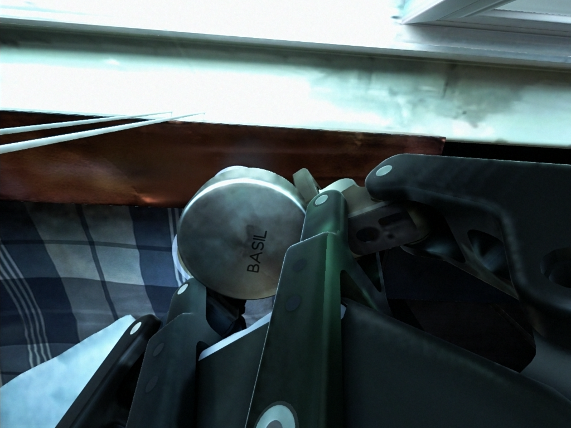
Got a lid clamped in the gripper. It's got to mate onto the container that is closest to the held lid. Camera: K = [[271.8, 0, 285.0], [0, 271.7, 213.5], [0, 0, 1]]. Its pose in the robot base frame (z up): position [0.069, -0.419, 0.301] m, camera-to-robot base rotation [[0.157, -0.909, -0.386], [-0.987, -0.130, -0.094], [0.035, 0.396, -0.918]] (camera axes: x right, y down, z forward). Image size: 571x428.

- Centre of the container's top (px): (216, 255)
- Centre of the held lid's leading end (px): (250, 227)
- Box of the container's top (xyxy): [172, 216, 259, 290]
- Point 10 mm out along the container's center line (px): (211, 269)
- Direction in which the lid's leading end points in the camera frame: [-0.03, -0.40, 0.92]
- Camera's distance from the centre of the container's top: 12.5 cm
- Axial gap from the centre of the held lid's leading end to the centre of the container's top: 16 mm
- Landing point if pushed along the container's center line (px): (253, 210)
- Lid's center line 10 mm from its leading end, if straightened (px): (248, 240)

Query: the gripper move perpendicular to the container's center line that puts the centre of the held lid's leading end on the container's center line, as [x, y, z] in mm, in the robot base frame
[-23.9, 13.9, 0.0]

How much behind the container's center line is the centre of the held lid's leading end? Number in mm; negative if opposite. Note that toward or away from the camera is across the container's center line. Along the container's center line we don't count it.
-26

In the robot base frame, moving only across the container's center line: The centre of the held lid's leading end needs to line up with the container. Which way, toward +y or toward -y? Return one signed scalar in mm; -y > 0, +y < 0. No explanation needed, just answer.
-14

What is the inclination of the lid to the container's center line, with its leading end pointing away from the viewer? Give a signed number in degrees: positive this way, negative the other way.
0

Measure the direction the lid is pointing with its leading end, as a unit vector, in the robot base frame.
[0.00, -0.01, -1.00]

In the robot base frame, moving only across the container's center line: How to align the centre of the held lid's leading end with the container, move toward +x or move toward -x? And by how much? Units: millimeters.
-x, 24 mm

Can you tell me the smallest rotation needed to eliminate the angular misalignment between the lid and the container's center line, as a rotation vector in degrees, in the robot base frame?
[0, 0, 0]
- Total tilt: 0°
